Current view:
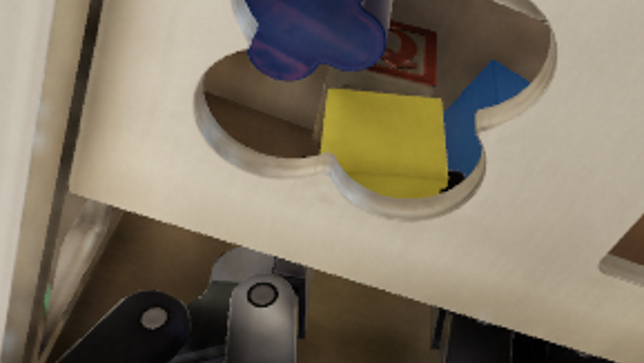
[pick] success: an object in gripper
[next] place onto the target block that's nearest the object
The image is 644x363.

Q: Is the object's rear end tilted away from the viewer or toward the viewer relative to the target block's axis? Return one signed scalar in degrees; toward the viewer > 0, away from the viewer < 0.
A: -2
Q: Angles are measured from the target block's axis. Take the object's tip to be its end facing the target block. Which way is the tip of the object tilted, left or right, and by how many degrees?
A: Left, 4 degrees
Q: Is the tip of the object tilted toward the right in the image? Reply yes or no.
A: no
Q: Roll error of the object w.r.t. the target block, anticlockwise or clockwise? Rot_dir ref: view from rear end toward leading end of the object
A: Anticlockwise
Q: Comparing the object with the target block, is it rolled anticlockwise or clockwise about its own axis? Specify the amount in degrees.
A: 7° anticlockwise
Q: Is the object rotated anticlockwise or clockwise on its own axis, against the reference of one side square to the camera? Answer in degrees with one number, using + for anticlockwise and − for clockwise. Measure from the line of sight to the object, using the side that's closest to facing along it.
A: -5
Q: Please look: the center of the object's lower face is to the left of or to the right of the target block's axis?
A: Right
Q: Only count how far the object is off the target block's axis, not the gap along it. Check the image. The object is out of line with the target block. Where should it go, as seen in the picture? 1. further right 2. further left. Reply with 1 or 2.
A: 2
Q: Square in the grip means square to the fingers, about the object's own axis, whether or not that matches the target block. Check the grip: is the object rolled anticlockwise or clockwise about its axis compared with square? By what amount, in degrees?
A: 2° clockwise
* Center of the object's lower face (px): [379, 135]
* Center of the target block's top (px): [371, 116]
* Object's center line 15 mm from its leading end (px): [378, 173]
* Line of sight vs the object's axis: 42°
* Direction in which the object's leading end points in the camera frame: [-0.02, -0.64, 0.77]
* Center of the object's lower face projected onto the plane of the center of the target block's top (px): [381, 116]
